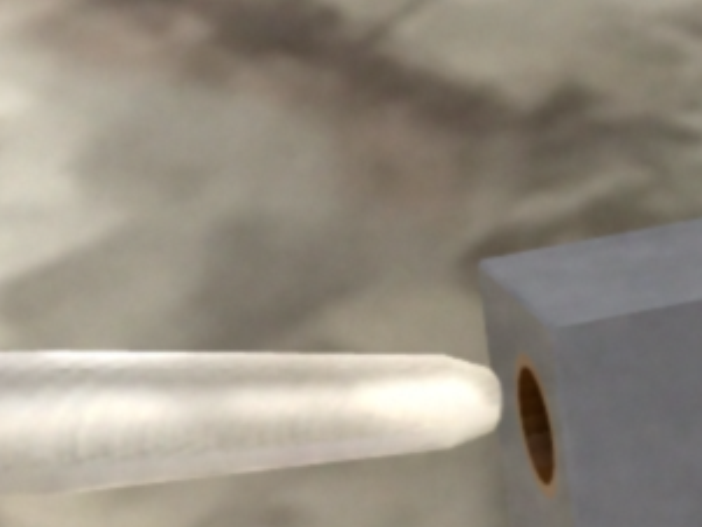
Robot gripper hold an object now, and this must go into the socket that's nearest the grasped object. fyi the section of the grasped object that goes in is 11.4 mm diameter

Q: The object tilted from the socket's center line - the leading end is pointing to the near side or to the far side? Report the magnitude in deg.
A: far side, 6.3°
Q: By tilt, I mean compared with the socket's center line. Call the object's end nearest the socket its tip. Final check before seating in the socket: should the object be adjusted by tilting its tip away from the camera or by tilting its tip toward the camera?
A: It should be adjusted by tilting its tip 6.3° toward the camera.
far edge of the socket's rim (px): (522, 428)
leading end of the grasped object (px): (494, 399)
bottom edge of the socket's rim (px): (547, 485)
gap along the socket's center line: 4.8 mm
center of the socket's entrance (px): (535, 425)
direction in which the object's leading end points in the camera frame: [0.95, -0.04, 0.31]
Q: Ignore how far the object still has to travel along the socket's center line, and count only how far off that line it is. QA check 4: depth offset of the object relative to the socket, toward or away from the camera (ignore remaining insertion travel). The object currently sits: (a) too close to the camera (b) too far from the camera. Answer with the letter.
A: a
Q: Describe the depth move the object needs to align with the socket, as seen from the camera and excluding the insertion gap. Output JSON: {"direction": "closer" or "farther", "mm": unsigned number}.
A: {"direction": "farther", "mm": 5.6}
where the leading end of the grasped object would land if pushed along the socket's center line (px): (541, 390)
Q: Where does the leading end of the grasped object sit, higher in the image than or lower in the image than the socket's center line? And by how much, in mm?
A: higher, 3.4 mm
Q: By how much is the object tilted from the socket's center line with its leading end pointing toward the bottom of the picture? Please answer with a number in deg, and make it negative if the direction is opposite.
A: 8.3
